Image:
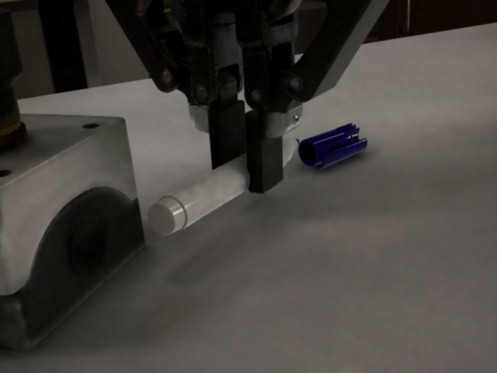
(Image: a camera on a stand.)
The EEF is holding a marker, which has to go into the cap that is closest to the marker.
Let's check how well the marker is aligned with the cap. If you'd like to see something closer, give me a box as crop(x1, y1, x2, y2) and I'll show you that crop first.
crop(240, 90, 340, 190)
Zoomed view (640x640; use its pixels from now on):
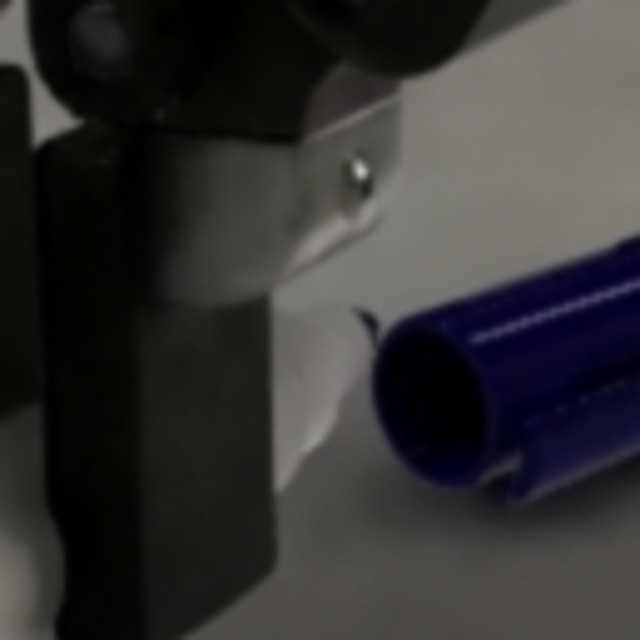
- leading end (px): (371, 324)
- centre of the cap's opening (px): (432, 404)
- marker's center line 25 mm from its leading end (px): (238, 400)
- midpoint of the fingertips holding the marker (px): (53, 596)
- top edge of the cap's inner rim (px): (406, 331)
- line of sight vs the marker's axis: 28°
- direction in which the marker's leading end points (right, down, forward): [0.48, -0.30, 0.82]
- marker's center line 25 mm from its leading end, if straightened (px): (148, 403)
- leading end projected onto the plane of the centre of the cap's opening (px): (423, 306)
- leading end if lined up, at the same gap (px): (381, 423)
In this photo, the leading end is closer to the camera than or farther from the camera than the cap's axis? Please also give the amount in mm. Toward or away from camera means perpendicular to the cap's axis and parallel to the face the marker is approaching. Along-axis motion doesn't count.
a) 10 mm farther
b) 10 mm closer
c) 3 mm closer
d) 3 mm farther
c
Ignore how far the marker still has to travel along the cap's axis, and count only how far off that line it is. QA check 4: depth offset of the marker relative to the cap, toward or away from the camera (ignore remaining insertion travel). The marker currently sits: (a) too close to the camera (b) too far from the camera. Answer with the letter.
a
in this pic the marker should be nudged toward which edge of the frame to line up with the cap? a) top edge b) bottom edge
b
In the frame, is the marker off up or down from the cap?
up
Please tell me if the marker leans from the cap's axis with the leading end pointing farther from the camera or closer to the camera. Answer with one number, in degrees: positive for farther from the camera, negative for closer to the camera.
21
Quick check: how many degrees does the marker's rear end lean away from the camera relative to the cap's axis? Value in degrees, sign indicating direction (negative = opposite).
-21
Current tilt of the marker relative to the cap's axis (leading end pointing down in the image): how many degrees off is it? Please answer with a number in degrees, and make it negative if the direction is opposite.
-5
